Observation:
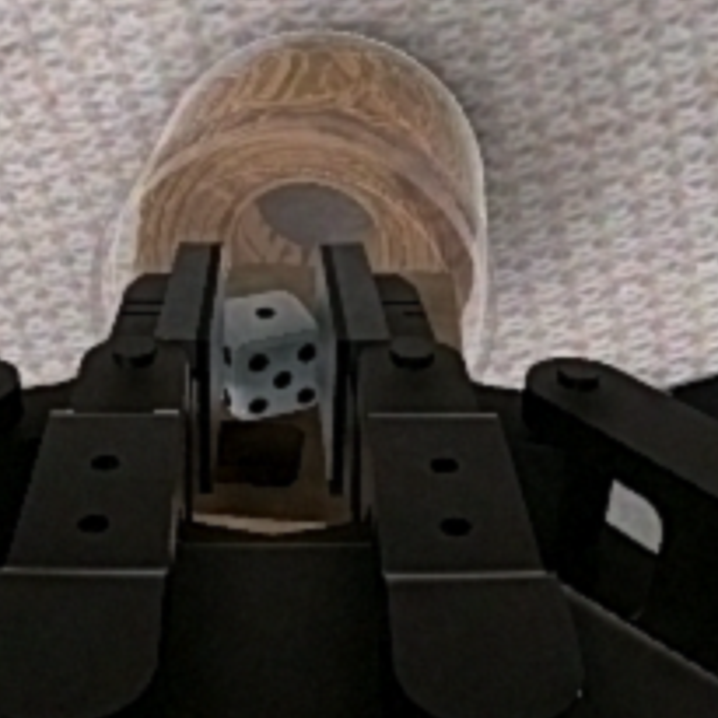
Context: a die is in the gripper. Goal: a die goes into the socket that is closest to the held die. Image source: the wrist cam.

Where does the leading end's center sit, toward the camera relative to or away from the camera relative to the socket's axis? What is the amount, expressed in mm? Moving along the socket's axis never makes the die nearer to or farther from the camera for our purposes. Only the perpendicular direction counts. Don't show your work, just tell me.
Away, 9.5 mm
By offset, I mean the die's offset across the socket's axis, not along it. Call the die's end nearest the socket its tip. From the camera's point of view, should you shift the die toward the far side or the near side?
The near side
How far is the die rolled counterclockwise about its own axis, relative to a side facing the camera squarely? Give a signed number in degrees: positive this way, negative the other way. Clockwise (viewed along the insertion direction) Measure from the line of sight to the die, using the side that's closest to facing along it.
+21
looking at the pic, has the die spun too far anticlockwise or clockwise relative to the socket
anticlockwise
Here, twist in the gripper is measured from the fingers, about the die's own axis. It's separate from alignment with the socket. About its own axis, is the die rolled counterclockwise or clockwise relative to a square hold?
Counterclockwise
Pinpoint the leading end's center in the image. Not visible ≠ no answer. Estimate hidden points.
(264, 394)
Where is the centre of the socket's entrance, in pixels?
(250, 452)
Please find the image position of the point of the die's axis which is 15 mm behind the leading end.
(265, 314)
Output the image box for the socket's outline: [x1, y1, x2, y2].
[190, 418, 306, 488]
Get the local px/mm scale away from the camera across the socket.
3.9
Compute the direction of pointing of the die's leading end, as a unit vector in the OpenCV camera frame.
[0.02, 0.91, 0.42]
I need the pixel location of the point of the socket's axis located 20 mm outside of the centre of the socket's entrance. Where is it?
(249, 343)
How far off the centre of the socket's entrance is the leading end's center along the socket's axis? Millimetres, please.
4.5 mm
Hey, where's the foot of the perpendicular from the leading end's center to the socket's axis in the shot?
(250, 429)
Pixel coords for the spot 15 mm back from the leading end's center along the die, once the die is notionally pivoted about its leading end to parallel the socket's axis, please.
(264, 314)
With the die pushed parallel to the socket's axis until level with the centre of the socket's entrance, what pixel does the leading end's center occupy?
(264, 416)
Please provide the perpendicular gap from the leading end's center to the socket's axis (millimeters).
9.8 mm
